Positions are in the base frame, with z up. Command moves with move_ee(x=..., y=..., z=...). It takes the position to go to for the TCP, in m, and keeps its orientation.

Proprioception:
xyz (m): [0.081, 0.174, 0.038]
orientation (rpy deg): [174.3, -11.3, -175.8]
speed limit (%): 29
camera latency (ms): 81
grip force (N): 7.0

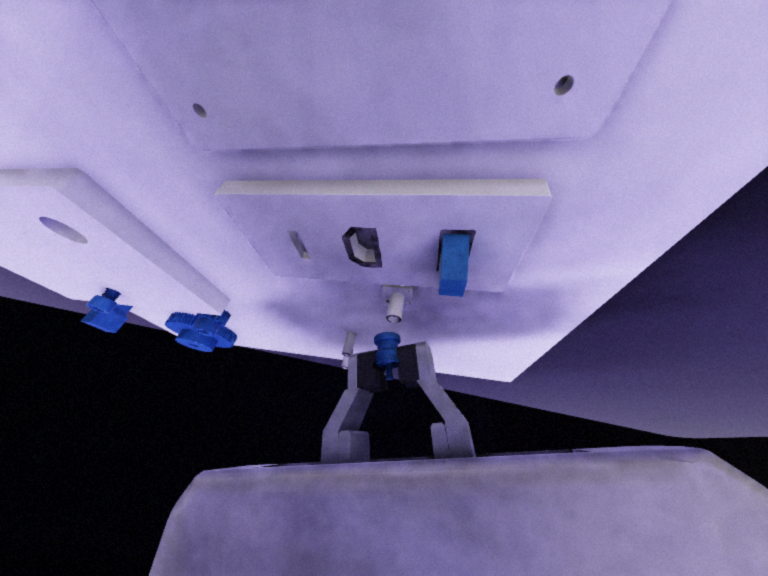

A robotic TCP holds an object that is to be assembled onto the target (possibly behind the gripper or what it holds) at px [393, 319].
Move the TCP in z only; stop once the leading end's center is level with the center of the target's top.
move_ee(x=0.081, y=0.174, z=0.028)
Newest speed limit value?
29%
